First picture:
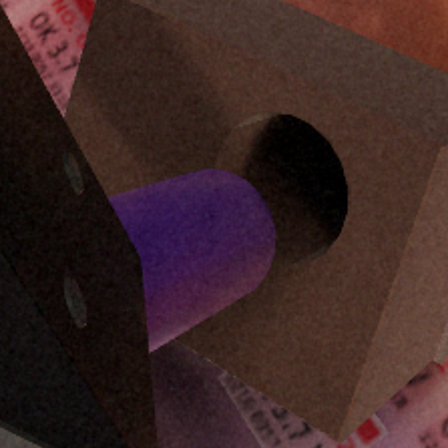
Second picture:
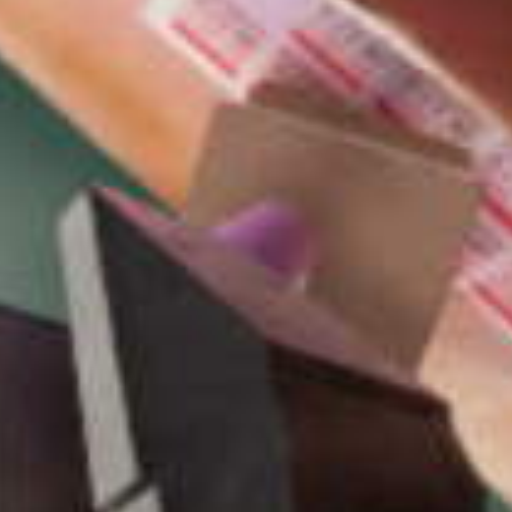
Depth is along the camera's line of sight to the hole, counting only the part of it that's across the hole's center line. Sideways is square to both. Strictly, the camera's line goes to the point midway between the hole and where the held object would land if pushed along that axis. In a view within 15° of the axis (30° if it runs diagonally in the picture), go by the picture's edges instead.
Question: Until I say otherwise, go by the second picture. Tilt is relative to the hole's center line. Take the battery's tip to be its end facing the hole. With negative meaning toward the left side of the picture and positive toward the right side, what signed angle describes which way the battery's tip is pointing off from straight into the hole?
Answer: +9°

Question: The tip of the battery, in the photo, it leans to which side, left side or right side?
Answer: right

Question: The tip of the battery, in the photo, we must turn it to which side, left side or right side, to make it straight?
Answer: left

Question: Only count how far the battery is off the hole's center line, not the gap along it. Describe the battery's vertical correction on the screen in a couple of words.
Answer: Move it down

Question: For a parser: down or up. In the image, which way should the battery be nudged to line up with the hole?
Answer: down

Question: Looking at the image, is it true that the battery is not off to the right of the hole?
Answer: No

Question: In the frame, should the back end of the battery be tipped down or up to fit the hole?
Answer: up

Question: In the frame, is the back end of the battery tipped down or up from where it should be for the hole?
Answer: down
